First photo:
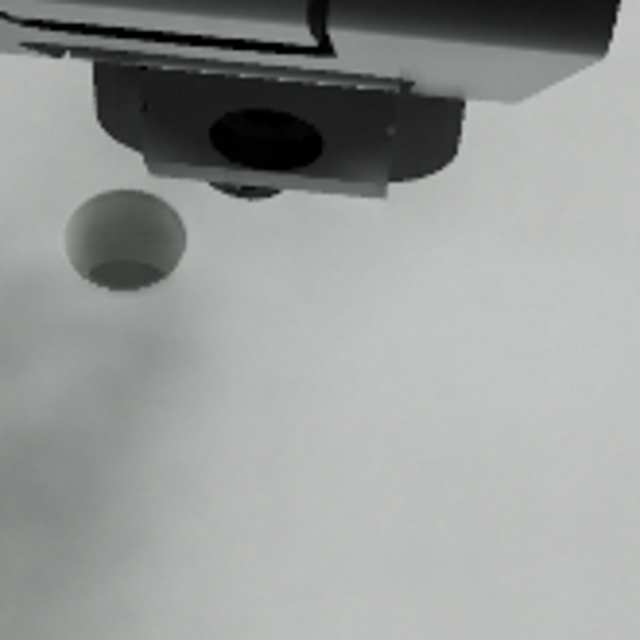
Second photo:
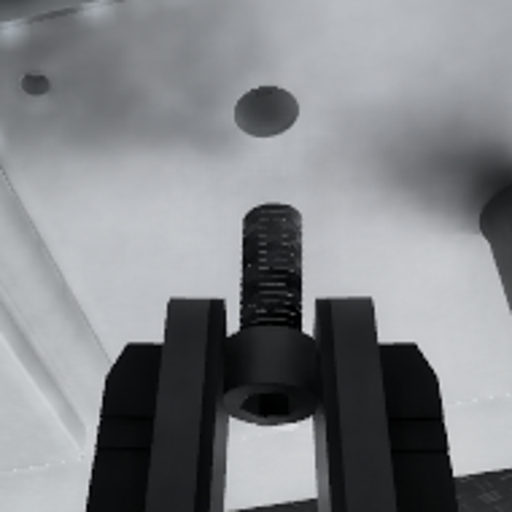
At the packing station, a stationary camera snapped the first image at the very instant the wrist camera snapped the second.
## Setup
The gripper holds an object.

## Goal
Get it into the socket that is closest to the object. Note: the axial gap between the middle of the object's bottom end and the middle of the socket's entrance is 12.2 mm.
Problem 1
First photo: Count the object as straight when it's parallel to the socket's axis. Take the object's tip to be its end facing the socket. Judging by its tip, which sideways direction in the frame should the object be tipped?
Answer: Right

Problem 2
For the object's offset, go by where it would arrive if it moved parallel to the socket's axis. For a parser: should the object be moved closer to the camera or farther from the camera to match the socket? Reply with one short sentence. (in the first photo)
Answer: It should be moved farther from the camera.

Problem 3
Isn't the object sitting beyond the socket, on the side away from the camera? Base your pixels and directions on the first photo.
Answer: No

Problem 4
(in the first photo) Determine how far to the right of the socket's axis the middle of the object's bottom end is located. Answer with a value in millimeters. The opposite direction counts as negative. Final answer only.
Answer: 8.7

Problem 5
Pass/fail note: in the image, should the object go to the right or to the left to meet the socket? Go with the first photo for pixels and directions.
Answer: To the left

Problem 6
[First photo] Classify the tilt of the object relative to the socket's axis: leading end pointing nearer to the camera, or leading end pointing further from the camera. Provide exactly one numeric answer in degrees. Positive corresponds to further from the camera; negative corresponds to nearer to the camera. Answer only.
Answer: 7

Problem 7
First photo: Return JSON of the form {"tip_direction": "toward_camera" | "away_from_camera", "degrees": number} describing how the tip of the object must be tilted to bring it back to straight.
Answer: {"tip_direction": "toward_camera", "degrees": 7}
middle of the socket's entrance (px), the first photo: (124, 238)
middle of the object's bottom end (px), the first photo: (248, 152)
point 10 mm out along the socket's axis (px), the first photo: (124, 155)
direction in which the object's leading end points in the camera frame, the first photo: [-0.11, 0.39, 0.91]
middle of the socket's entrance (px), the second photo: (266, 112)
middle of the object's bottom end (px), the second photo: (272, 219)
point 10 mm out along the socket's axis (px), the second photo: (272, 162)
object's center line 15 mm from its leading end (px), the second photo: (271, 313)
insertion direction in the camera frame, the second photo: [-0.06, -0.78, 0.62]
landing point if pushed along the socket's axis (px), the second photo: (264, 158)
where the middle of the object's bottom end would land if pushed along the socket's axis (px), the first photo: (241, 254)

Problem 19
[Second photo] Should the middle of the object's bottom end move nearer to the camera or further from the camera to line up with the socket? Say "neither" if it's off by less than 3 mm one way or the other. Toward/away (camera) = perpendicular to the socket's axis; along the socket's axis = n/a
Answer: nearer
